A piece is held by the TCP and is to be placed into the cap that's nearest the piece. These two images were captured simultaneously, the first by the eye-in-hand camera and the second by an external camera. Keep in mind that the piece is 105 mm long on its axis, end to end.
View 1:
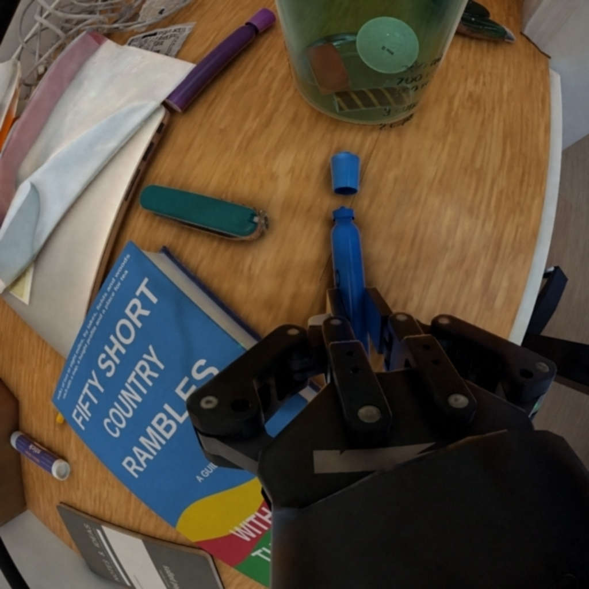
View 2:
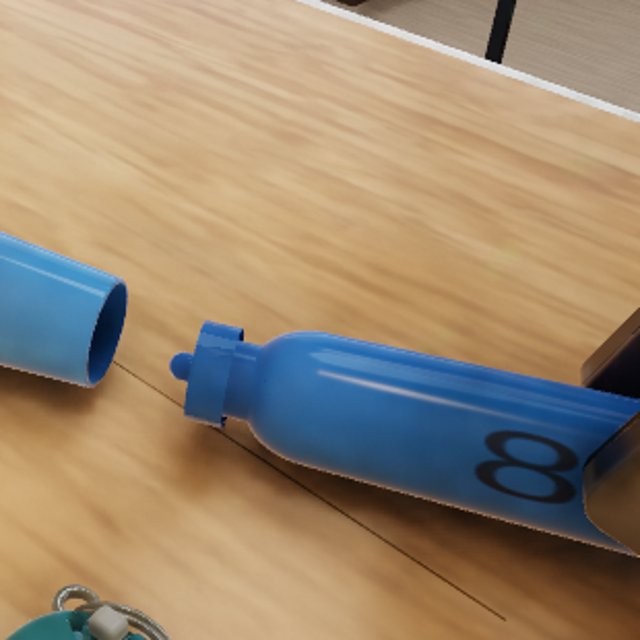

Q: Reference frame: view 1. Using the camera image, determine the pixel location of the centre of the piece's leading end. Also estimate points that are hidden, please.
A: (342, 205)
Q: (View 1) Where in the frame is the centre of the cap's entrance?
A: (345, 191)
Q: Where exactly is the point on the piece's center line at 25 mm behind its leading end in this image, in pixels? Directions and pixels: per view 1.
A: (346, 247)
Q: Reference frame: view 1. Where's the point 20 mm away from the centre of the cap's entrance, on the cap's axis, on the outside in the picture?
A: (345, 223)
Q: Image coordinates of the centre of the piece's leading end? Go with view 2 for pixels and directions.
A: (169, 362)
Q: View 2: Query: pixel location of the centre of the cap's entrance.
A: (107, 333)
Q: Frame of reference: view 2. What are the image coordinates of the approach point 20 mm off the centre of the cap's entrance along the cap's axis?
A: (252, 378)
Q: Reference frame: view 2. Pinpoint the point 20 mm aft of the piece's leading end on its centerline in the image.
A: (325, 400)
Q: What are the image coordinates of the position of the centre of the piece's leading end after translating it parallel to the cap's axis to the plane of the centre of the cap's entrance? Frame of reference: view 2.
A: (101, 341)
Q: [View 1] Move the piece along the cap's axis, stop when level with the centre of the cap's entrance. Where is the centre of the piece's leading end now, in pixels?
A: (342, 190)
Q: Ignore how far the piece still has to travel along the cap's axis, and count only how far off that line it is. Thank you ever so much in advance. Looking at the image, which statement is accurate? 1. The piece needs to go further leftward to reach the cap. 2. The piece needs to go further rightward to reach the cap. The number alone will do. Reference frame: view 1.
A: 2
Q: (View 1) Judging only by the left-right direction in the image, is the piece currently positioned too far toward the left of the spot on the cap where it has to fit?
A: Yes
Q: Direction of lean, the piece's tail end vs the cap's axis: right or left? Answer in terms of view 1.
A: Right
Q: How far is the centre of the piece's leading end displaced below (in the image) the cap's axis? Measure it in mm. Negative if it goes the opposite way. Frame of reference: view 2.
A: 1.3
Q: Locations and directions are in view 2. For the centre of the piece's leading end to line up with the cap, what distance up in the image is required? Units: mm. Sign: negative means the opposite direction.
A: 1.3
